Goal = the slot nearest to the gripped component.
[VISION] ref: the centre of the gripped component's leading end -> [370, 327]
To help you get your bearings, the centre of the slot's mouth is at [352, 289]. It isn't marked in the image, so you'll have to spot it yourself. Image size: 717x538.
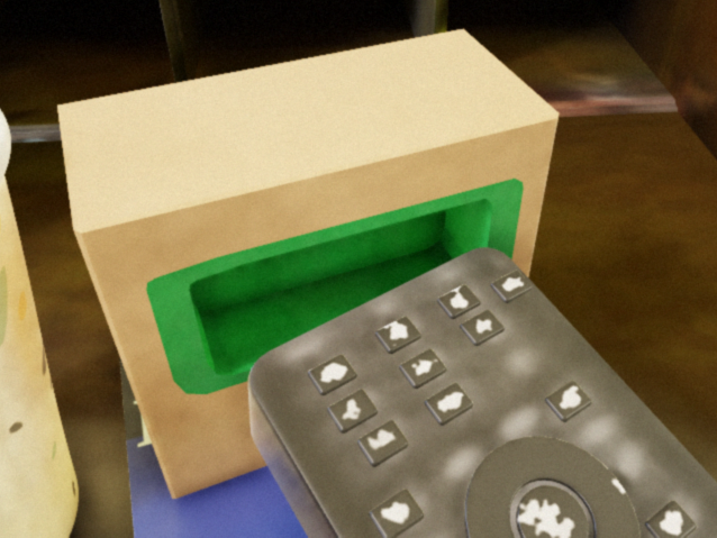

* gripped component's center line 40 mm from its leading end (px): [500, 504]
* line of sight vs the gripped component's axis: 67 deg
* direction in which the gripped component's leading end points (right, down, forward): [-0.56, -0.67, 0.49]
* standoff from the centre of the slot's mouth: 7 mm
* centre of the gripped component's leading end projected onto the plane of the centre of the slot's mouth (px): [357, 303]
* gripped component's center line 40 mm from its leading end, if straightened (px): [465, 507]

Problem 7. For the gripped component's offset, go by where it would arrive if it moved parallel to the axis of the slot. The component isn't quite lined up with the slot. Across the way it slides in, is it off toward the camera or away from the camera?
away

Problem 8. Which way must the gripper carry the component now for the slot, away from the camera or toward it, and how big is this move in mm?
Toward the camera, 5 mm.

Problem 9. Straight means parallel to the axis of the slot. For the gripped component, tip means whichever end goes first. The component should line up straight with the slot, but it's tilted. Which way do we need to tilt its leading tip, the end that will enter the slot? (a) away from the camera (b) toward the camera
a

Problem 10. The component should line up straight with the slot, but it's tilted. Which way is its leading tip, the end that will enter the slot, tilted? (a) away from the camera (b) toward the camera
b

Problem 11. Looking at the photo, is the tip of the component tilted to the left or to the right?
To the left.

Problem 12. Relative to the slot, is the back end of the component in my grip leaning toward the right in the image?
Yes

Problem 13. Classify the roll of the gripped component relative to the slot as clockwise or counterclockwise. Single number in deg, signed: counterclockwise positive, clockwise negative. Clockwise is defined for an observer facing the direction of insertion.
-1

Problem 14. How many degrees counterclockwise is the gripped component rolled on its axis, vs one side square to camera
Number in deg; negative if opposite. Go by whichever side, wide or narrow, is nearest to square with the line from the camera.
-23
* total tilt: 16 deg
